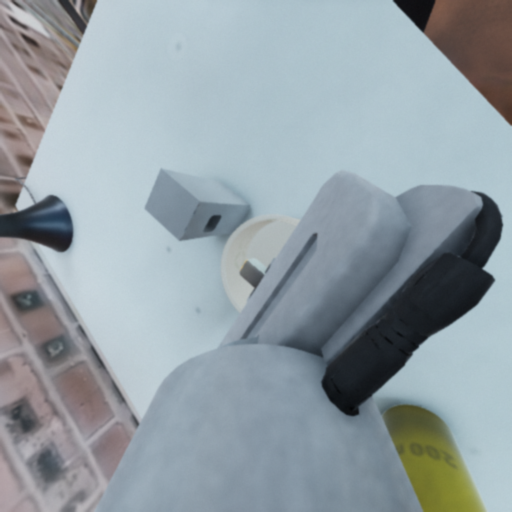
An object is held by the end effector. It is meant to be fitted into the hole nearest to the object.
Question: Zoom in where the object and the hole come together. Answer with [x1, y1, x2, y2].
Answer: [190, 200, 290, 300]
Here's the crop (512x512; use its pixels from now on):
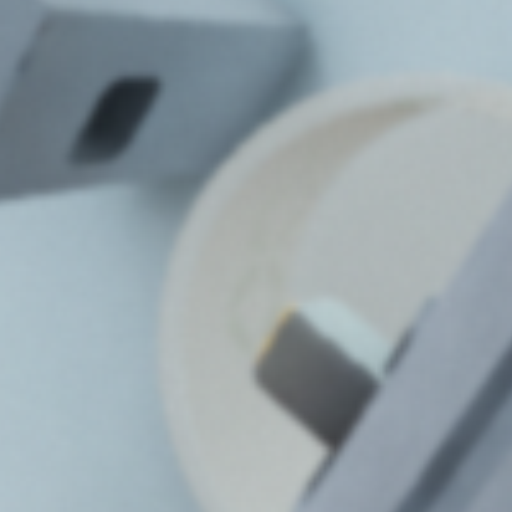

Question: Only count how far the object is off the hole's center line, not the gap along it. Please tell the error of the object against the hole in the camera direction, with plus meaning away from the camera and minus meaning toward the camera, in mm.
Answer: +9.9 mm

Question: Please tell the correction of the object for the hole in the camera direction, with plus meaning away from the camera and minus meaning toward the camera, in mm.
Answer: -9.9 mm

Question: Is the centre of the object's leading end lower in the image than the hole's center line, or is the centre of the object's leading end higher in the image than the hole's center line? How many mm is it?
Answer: Lower, 8.5 mm

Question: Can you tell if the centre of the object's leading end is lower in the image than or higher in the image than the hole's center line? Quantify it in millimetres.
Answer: Lower, 8.5 mm

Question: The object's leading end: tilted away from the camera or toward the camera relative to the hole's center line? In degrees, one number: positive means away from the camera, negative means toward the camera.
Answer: 8
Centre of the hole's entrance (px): (115, 121)
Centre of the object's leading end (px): (285, 332)
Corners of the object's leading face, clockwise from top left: (285, 301), (328, 292), (286, 360), (242, 373)
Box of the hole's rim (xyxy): [68, 77, 161, 166]
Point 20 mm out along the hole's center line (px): (194, 190)
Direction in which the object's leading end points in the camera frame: [-0.73, -0.60, 0.34]
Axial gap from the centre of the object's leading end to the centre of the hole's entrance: 47.3 mm
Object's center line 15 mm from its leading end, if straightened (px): (347, 386)
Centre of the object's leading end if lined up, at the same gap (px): (308, 287)
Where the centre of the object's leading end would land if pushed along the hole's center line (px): (102, 171)
